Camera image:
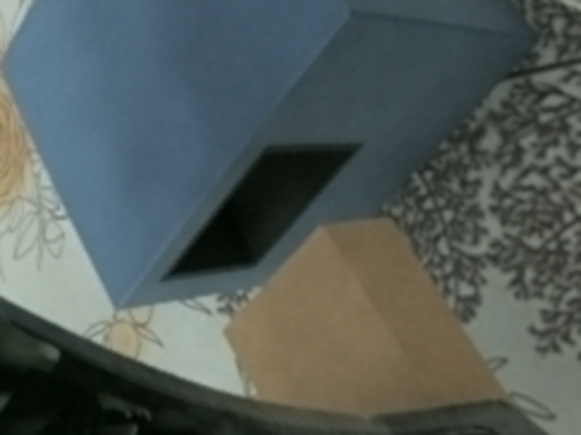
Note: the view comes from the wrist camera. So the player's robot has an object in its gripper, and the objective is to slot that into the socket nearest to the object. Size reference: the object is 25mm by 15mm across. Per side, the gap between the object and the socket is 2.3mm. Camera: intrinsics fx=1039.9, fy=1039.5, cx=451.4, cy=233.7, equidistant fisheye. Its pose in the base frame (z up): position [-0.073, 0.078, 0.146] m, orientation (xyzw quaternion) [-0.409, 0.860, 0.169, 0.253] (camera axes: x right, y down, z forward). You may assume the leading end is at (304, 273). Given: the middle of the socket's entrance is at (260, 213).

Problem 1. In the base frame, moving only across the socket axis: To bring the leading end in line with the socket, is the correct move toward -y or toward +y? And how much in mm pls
+y, 8.7 mm
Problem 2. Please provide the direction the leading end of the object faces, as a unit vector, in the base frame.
[1.00, -0.01, 0.01]
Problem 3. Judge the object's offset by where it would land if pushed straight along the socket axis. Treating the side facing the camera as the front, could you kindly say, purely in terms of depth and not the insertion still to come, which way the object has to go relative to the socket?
Toward the back
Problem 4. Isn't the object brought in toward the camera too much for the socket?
Yes
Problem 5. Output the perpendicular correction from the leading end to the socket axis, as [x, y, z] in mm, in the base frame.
[0.0, 8.7, -8.9]
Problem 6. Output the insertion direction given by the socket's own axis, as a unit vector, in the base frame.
[1.00, 0.00, 0.00]
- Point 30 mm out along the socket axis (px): (358, 373)
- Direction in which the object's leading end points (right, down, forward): [-0.53, -0.80, 0.29]
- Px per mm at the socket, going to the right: 6.4
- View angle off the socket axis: 66°
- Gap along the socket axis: 16.8 mm
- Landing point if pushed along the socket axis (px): (247, 180)
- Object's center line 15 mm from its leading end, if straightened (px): (359, 362)
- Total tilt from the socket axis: 1°
